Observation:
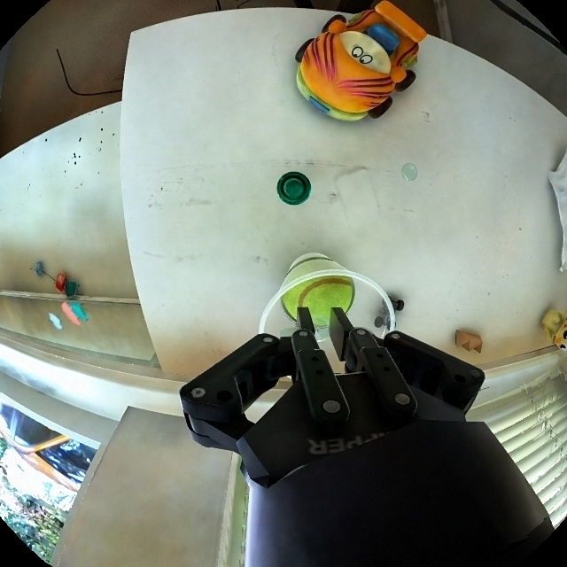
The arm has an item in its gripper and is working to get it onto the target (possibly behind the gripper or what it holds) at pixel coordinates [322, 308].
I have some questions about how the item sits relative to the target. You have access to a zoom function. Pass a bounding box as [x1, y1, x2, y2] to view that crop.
[270, 260, 370, 360]
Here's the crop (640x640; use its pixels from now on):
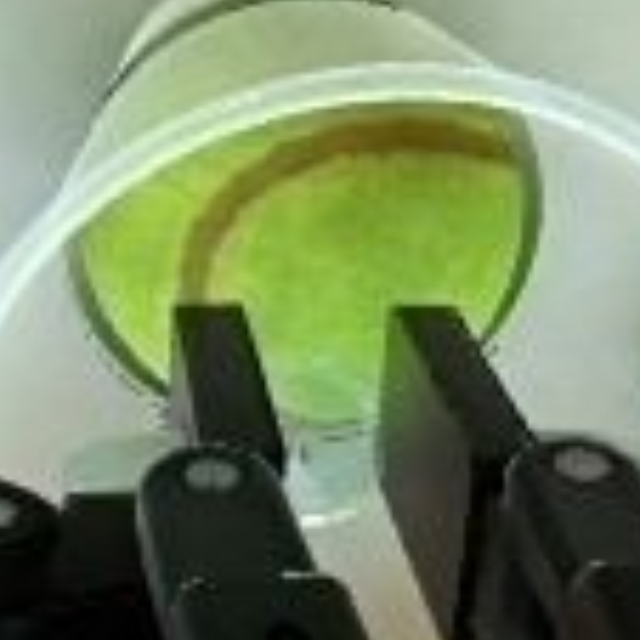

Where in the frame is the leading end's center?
[300, 431]

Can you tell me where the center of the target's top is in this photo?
[331, 314]

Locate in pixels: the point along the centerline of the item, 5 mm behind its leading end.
[306, 453]

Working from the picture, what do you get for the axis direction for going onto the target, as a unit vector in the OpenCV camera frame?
[0.00, -0.41, 0.91]

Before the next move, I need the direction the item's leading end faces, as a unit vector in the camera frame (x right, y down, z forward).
[-0.03, -0.33, 0.94]

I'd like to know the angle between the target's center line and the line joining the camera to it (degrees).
31

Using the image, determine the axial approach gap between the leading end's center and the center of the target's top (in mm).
28.0

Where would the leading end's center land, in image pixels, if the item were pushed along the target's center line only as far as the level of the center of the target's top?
[274, 307]

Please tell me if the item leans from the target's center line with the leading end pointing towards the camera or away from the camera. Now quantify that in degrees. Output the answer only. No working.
5 deg away

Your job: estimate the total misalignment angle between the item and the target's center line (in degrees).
5
